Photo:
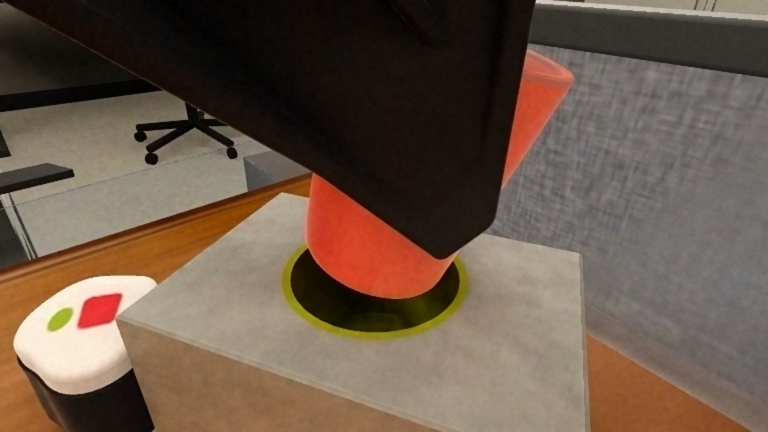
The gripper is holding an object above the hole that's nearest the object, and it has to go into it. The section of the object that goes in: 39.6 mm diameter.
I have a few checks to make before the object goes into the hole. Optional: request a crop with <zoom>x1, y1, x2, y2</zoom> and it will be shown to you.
<zoom>240, 122, 550, 432</zoom>
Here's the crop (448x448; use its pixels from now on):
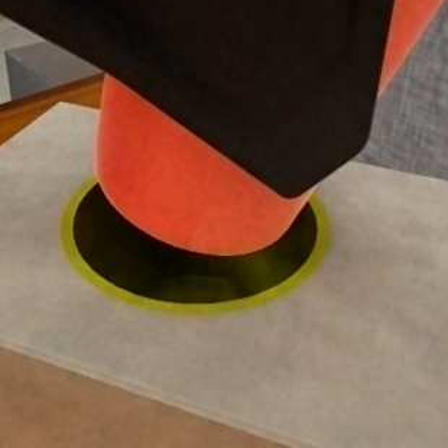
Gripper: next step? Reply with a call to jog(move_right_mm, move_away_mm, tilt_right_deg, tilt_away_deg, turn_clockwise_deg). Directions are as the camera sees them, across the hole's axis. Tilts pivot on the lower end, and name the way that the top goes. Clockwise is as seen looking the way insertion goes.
jog(0.6, -1.6, -16, 2, 0)
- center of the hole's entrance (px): [195, 215]
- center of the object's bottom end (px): [191, 189]
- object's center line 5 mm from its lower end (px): [200, 165]
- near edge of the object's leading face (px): [188, 258]
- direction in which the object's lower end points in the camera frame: [-0.30, 0.81, 0.50]
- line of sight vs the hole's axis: 53°
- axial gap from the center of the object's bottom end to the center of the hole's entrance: 4 mm
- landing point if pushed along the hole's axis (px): [191, 209]
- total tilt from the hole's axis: 16°
